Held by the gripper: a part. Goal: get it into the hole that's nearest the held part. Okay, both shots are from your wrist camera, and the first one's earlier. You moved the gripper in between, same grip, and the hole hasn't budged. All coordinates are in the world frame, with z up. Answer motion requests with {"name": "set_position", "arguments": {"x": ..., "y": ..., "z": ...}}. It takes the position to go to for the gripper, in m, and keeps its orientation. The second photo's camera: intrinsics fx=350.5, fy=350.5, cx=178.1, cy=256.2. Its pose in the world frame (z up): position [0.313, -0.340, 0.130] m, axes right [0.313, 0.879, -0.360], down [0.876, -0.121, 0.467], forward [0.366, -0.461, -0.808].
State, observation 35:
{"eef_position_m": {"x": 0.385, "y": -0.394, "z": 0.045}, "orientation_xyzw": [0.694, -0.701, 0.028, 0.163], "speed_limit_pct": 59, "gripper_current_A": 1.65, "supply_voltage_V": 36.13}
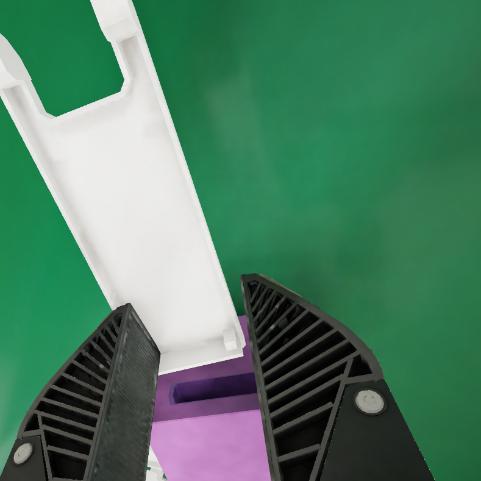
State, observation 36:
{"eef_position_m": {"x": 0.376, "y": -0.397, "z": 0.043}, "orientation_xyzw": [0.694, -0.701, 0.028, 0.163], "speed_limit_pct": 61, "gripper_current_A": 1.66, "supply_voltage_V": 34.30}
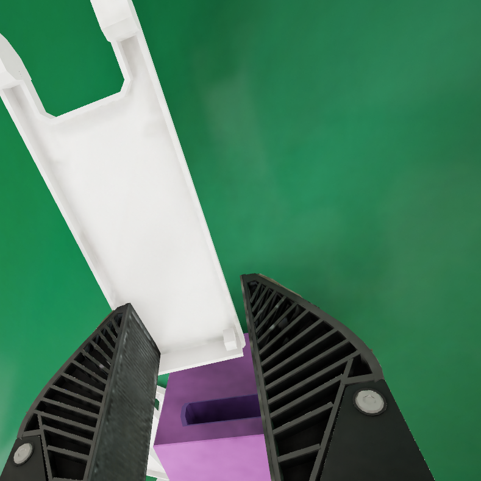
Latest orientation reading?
[0.694, -0.701, 0.028, 0.163]

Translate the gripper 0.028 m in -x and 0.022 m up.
{"name": "set_position", "arguments": {"x": 0.348, "y": -0.397, "z": 0.065}}
